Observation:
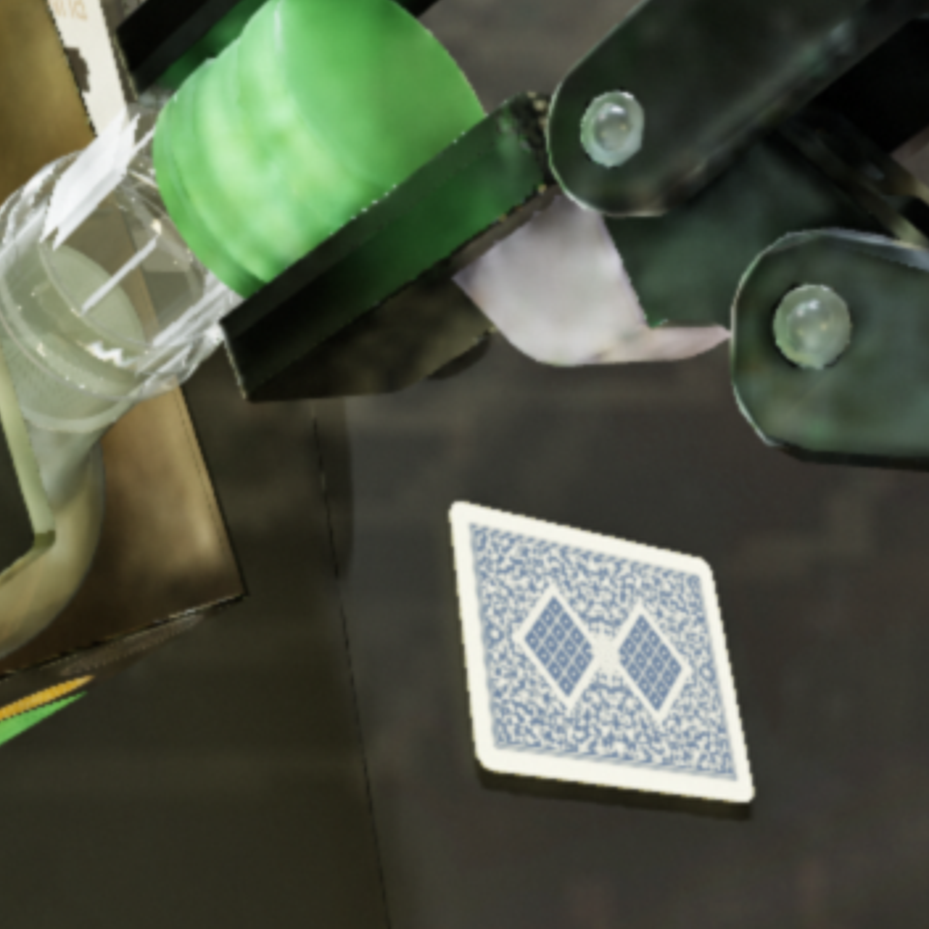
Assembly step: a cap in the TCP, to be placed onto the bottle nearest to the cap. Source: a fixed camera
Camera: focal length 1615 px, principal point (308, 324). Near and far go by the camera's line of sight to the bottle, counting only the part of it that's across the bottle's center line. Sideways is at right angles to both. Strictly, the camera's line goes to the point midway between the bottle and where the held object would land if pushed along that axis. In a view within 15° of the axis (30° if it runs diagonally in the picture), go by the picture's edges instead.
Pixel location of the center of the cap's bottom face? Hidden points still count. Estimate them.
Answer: (265, 201)

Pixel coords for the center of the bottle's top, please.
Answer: (208, 183)

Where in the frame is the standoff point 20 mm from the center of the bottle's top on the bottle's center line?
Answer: (336, 62)

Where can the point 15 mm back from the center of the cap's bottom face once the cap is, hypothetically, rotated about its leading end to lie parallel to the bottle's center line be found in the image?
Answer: (364, 114)

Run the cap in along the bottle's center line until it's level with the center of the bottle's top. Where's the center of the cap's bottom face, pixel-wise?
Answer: (248, 216)

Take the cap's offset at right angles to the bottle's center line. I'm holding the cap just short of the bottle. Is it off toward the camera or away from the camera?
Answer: It's off away from the camera.

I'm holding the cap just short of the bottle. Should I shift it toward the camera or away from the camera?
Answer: I should shift it toward the camera.

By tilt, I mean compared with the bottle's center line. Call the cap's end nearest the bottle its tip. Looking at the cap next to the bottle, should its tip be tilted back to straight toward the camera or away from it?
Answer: Its tip should be tilted back away from the camera.
